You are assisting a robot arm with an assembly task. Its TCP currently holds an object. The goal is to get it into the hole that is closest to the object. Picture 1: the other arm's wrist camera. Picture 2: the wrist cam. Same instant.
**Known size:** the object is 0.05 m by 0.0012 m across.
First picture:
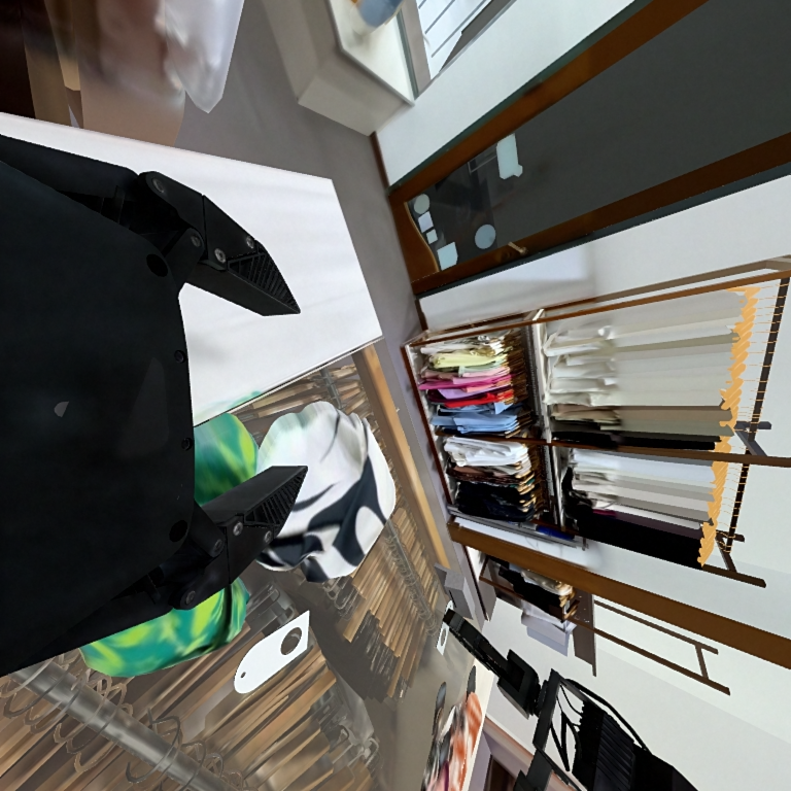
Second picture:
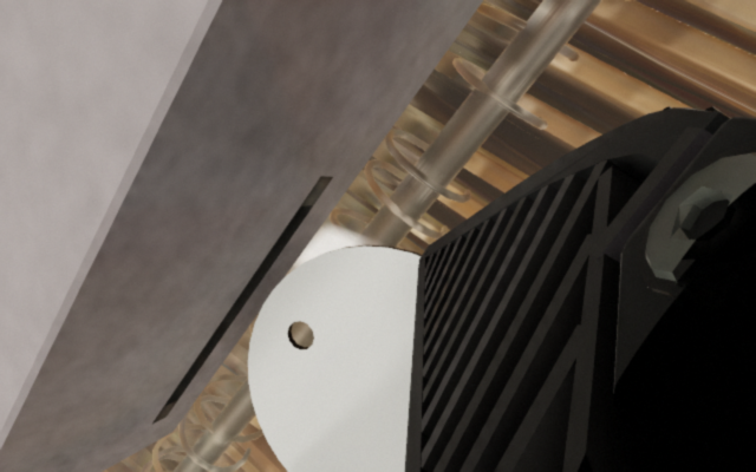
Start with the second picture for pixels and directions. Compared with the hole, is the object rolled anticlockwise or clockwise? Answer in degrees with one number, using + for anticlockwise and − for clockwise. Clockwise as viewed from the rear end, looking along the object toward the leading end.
-2

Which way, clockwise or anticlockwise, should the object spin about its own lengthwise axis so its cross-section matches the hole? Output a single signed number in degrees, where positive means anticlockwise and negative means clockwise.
2

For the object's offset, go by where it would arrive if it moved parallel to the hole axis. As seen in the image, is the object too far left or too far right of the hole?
Too far right

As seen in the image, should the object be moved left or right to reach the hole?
Left
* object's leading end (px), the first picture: x=451, y=601
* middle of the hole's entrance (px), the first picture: x=452, y=599
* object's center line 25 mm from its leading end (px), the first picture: x=448, y=614
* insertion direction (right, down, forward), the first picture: [0.38, -0.44, 0.81]
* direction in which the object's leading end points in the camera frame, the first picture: [0.44, -0.56, 0.70]
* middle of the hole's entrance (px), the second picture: x=231, y=316
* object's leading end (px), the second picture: x=264, y=304
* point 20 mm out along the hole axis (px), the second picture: x=303, y=403
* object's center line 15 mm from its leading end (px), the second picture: x=330, y=356
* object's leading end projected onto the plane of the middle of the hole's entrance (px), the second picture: x=256, y=294
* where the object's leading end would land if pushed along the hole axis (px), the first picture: x=451, y=599
